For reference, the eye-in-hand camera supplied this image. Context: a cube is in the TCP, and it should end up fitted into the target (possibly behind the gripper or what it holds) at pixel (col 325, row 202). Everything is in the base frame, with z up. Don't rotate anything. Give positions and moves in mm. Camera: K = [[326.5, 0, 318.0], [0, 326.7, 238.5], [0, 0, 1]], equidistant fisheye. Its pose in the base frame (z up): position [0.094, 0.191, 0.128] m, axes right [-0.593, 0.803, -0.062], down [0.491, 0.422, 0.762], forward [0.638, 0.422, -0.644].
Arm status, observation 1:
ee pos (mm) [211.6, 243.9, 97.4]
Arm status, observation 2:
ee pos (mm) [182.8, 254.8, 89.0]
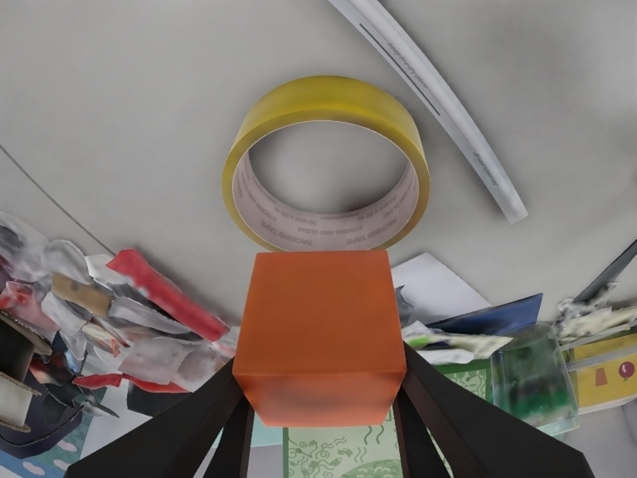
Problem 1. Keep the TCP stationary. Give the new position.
[182.8, 254.8, 89.0]
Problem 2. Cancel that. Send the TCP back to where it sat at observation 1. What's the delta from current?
[28.8, -10.9, 8.4]
